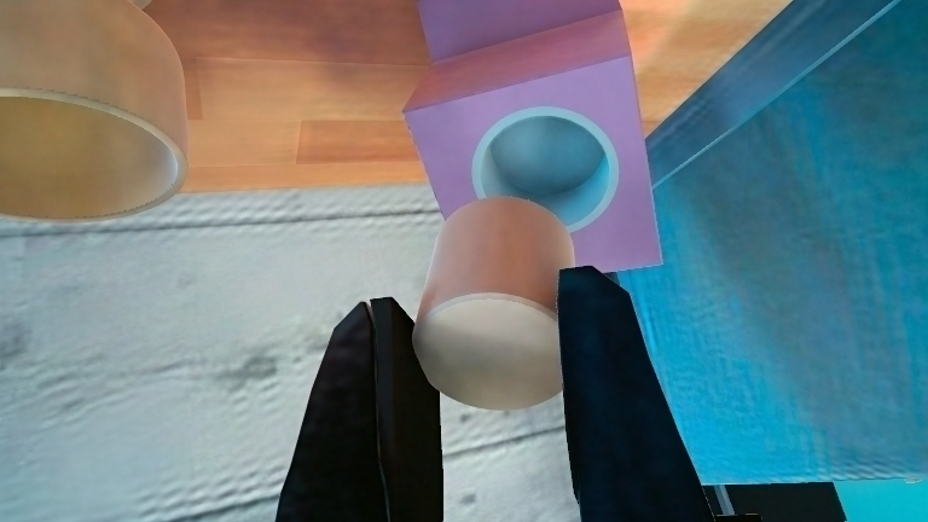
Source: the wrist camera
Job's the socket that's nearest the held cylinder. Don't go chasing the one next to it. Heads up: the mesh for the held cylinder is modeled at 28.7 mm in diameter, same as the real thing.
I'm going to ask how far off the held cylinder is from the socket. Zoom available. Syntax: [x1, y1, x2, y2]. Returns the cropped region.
[320, 80, 710, 470]
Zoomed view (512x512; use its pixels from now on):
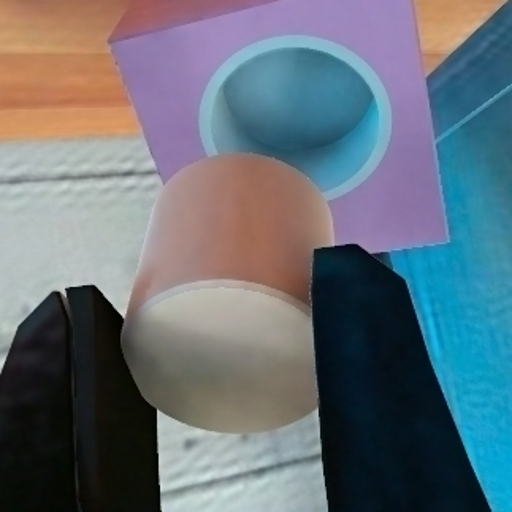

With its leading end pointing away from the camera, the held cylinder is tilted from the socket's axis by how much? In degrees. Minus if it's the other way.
0

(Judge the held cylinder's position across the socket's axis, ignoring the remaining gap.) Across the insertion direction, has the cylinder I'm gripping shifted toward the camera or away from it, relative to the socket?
It has shifted away from the camera.

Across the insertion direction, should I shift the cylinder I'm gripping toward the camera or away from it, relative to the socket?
I should shift it toward the camera.

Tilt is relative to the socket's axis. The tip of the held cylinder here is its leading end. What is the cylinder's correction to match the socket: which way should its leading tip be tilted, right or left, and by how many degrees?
Right, 3 degrees

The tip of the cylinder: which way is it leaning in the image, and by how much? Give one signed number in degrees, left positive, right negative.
3°

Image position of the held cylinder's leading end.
(240, 230)

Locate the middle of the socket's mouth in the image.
(293, 126)

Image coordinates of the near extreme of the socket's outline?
(306, 47)

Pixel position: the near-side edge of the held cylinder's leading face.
(250, 153)

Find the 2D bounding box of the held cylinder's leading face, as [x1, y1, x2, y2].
[151, 152, 332, 298]

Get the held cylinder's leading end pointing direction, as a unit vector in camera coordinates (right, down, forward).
[0.11, -0.61, 0.79]

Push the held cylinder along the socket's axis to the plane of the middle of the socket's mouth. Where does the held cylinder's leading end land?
(254, 153)

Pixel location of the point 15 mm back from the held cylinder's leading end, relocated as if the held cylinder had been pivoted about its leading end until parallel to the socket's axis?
(229, 293)
